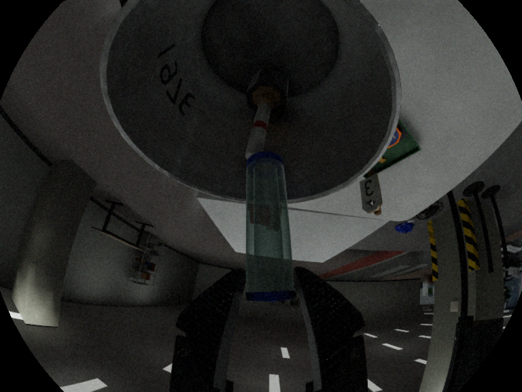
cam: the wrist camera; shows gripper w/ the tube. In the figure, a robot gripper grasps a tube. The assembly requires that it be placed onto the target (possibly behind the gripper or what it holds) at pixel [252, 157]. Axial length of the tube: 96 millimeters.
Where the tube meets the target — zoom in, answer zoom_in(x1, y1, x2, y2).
zoom_in(210, 130, 310, 230)
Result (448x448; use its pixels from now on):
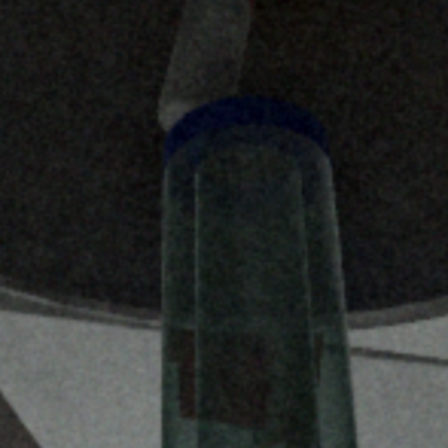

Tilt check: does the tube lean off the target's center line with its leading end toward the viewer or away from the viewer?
away

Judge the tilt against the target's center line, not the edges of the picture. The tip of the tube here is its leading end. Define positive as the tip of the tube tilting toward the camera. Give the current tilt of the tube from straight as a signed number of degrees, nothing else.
-2

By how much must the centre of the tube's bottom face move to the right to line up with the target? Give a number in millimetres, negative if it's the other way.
-9.9

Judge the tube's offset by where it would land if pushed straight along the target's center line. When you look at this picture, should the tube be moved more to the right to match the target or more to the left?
left

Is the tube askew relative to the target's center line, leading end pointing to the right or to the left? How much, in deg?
10° left
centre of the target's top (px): (192, 125)
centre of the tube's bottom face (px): (246, 149)
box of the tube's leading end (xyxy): [164, 94, 328, 195]
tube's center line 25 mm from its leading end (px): (252, 277)
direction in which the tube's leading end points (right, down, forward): [-0.02, -0.88, 0.47]
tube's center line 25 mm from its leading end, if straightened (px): (224, 276)
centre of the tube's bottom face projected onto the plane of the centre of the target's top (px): (248, 135)
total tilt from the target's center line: 10°
